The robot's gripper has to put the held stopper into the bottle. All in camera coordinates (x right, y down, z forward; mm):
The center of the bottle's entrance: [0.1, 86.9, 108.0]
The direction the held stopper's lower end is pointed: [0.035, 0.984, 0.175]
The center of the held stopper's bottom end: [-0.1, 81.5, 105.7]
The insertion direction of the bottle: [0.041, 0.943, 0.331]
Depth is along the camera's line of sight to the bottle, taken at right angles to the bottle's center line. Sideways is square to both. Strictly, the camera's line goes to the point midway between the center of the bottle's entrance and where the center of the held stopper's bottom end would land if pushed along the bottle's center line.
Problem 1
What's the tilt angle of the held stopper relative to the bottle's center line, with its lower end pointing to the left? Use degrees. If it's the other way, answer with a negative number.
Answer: 1
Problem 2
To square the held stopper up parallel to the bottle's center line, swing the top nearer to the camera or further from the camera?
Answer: Nearer
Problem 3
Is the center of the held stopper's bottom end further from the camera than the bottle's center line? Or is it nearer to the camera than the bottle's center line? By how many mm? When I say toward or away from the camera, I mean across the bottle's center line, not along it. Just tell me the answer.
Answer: Nearer, 0.4 mm
